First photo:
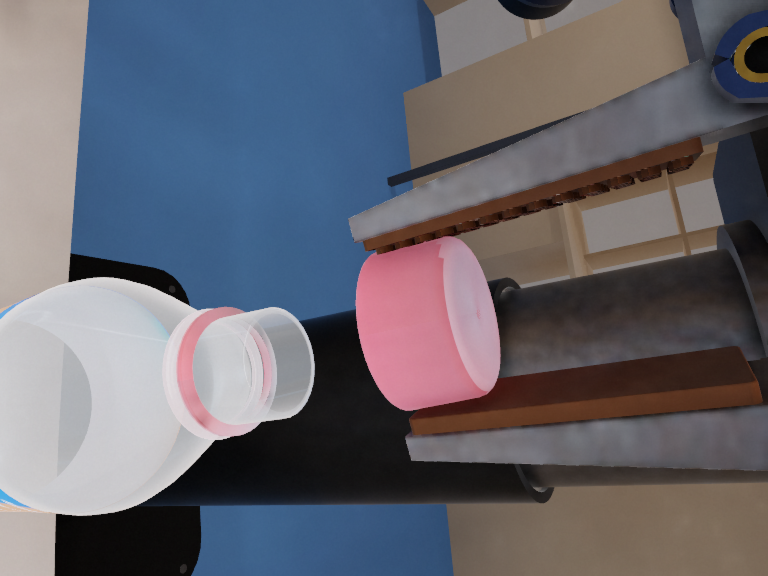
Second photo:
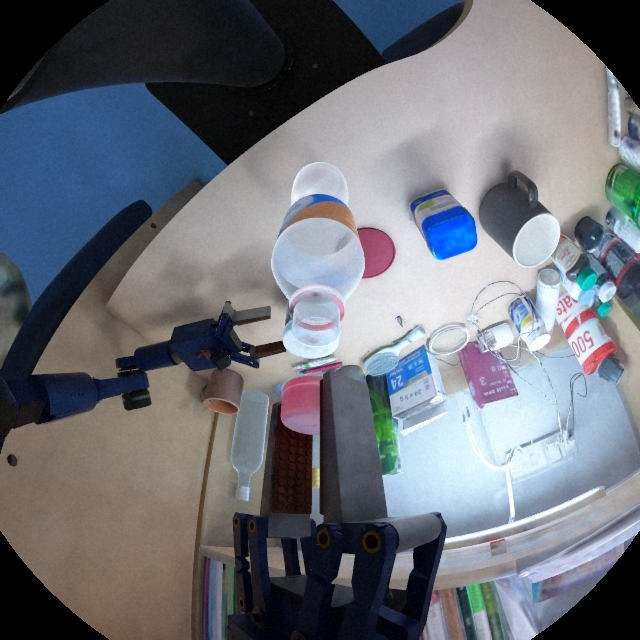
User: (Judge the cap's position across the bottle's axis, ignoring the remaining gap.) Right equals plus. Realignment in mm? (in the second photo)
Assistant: -0.8 mm
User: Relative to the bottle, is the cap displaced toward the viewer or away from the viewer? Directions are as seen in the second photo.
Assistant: Away from the viewer
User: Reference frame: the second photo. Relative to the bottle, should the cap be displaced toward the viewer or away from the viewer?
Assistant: Toward the viewer
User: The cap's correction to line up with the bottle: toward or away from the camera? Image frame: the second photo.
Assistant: Toward
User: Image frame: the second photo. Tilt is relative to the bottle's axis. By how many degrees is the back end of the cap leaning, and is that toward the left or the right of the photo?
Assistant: 2.6°, toward the left.
